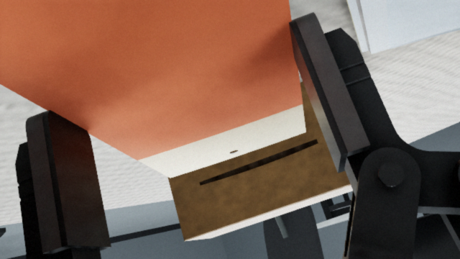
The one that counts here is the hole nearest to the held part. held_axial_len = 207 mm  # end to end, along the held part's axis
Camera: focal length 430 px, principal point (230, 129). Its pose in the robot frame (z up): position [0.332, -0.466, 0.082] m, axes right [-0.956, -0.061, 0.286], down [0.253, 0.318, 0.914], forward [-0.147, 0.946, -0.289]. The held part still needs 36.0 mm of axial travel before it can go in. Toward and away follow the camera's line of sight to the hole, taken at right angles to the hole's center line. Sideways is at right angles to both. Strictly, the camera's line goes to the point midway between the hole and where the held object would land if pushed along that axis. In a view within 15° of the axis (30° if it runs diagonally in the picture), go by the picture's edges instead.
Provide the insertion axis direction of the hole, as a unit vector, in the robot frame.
[-0.39, 0.92, 0.00]
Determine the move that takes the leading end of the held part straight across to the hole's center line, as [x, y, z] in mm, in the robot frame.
[-0.1, -0.1, -0.2]
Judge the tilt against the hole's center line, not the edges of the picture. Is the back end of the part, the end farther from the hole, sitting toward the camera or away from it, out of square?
Toward the camera
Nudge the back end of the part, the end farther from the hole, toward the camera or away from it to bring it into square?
Away from it
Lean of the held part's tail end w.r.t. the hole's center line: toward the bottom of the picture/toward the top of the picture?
Up
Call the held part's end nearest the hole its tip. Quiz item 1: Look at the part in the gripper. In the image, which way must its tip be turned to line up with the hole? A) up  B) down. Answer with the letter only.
A
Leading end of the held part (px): (237, 155)
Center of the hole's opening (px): (256, 164)
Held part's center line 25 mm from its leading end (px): (225, 141)
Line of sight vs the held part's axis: 18°
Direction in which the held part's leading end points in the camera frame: [0.21, 0.29, 0.93]
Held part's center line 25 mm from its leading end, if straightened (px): (219, 147)
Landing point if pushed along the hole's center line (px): (256, 164)
